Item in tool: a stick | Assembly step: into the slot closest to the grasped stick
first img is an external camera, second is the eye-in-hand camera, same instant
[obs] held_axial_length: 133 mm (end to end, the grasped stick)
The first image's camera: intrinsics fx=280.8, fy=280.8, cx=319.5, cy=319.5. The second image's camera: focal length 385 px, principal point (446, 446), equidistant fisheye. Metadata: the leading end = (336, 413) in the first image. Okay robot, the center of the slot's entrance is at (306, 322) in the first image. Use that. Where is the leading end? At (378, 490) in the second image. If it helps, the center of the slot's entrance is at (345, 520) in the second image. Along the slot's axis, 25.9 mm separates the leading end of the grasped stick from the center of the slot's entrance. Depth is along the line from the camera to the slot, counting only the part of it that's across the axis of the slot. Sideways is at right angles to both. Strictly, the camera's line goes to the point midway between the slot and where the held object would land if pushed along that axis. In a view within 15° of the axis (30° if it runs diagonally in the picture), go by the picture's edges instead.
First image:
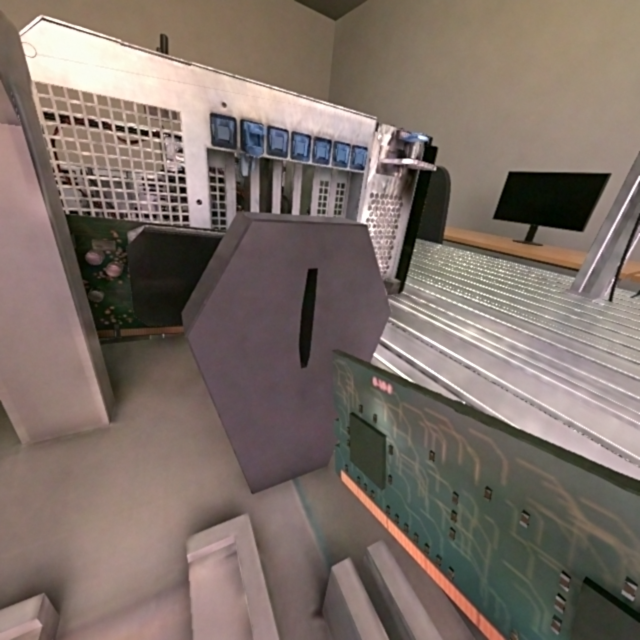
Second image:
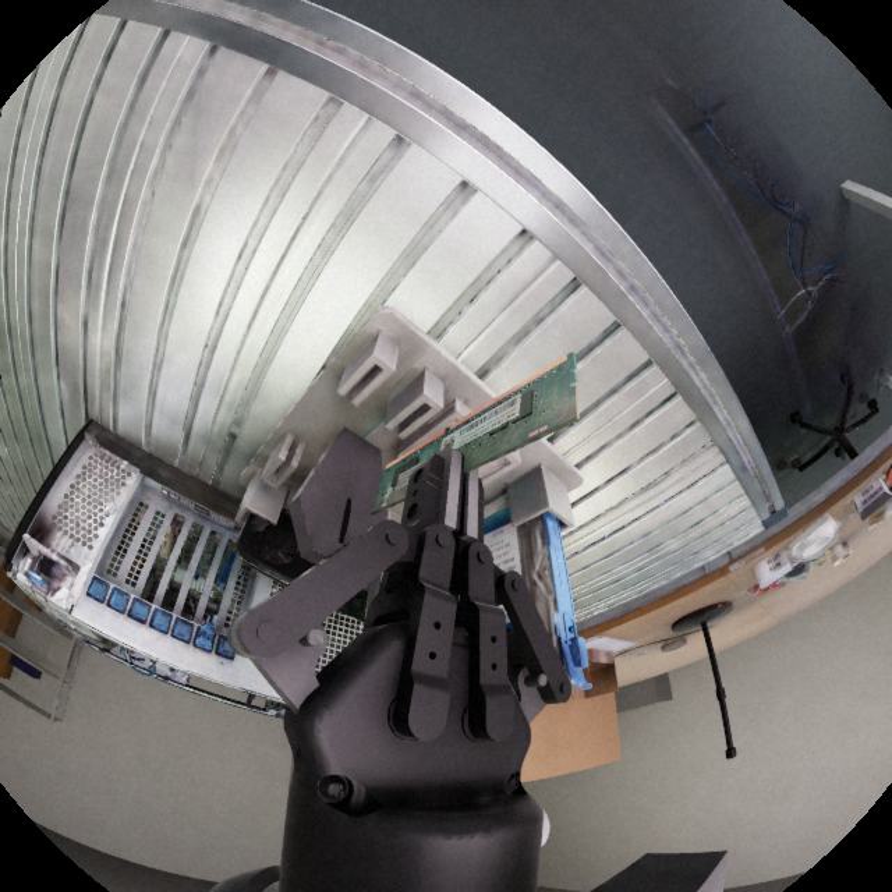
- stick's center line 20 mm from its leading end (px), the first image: (404, 466)
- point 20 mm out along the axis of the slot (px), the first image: (341, 359)
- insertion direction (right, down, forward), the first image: [-0.44, -0.42, 0.79]
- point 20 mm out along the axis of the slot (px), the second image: (364, 506)
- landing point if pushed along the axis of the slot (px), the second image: (353, 508)
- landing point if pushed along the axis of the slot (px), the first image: (293, 354)
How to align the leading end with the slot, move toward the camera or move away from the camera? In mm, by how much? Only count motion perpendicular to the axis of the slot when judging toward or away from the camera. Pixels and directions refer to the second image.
10 mm toward
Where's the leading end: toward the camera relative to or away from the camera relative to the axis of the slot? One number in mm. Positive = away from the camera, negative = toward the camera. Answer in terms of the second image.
10
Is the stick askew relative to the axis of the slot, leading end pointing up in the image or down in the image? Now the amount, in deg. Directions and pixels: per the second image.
4° up
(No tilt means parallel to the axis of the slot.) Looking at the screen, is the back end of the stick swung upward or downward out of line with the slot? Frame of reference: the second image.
downward
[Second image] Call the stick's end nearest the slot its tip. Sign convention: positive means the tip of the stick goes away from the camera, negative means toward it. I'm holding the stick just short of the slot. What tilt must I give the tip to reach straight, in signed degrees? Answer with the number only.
-15
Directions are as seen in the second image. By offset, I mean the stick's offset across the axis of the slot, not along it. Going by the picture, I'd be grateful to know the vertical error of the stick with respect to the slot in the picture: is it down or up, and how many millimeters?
Up, 3 mm
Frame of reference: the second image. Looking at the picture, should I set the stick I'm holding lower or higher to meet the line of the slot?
lower
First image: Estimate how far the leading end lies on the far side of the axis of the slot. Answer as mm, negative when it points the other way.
6
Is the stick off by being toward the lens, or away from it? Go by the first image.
Away from the lens, 6 mm.
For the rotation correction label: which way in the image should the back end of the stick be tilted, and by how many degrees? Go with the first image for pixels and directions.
Left, 13°
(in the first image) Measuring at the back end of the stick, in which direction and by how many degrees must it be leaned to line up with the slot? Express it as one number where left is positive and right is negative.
+13°
